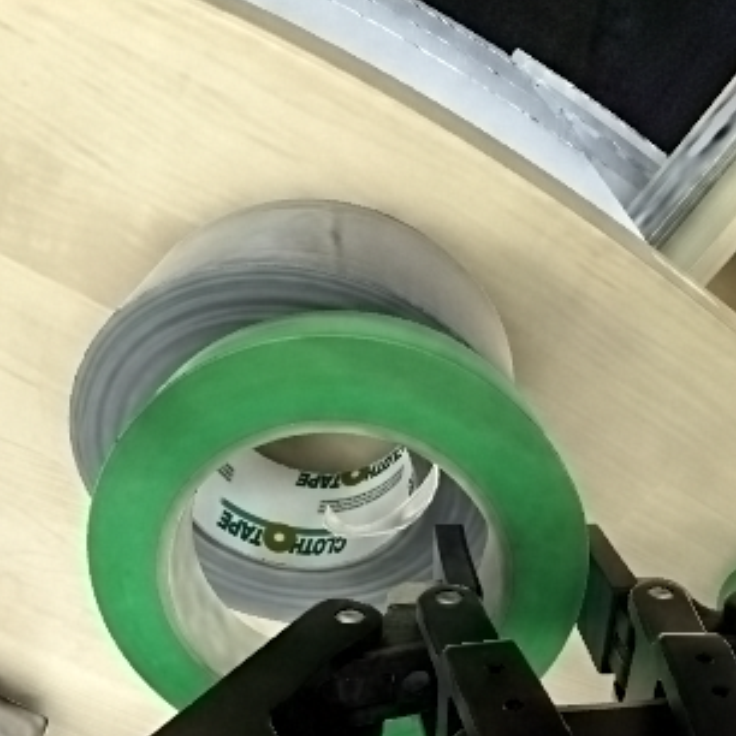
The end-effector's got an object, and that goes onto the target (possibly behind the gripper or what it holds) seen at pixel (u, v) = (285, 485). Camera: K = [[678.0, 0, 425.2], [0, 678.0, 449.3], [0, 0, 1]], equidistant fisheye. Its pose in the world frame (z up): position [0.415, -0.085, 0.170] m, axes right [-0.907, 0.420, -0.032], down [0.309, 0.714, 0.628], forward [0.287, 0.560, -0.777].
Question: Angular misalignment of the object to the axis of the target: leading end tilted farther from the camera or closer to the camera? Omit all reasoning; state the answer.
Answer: Farther
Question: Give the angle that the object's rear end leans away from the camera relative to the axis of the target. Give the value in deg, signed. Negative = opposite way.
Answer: -18
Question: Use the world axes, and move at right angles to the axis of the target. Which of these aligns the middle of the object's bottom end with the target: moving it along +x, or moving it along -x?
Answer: +x
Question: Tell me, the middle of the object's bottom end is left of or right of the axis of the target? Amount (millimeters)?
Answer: 16 mm right
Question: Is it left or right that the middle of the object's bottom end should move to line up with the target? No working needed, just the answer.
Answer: Left
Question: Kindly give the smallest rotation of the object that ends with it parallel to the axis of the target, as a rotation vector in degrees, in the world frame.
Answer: [-14, 11, 0]
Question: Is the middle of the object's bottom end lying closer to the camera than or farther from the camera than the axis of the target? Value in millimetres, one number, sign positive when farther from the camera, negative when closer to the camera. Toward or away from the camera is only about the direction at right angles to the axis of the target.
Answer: -11
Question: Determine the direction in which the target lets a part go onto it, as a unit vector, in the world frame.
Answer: [0.00, 0.00, -1.00]
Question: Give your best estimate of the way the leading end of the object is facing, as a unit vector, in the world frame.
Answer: [0.19, 0.24, -0.95]
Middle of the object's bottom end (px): (335, 538)
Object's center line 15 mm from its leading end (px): (330, 568)
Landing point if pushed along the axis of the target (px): (347, 471)
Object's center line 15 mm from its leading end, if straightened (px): (327, 583)
